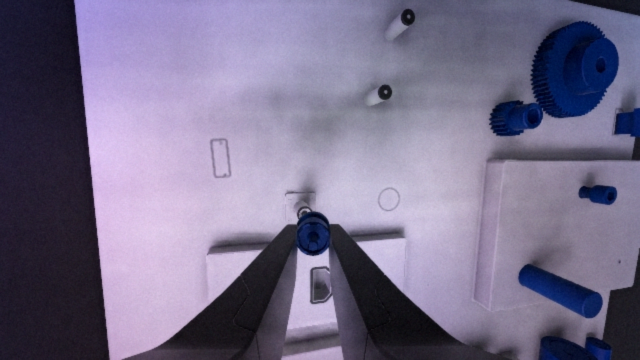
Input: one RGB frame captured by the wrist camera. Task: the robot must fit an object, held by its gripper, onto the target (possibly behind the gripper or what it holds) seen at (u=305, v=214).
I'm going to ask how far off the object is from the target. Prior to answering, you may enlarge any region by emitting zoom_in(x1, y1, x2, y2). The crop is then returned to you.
zoom_in(260, 180, 360, 280)
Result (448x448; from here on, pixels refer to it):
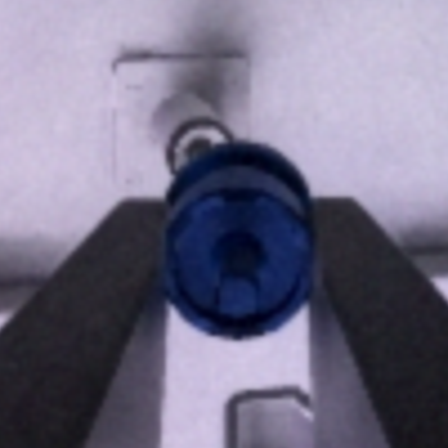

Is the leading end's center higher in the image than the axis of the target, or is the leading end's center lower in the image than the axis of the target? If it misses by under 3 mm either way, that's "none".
none

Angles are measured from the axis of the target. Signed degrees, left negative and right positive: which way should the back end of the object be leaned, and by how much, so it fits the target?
+12°

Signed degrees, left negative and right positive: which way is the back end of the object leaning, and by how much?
-12°
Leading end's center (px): x=238, y=212
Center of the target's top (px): x=203, y=155
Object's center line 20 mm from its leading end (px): x=238, y=288
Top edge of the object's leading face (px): x=238, y=138
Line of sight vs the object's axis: 17 degrees
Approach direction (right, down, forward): [-0.24, -0.12, 0.96]
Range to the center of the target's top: 12.8 cm
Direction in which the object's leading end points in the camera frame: [-0.03, -0.11, 0.99]
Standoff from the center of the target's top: 19.8 mm
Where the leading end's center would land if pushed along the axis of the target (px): x=202, y=160
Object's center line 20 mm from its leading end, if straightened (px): x=291, y=287
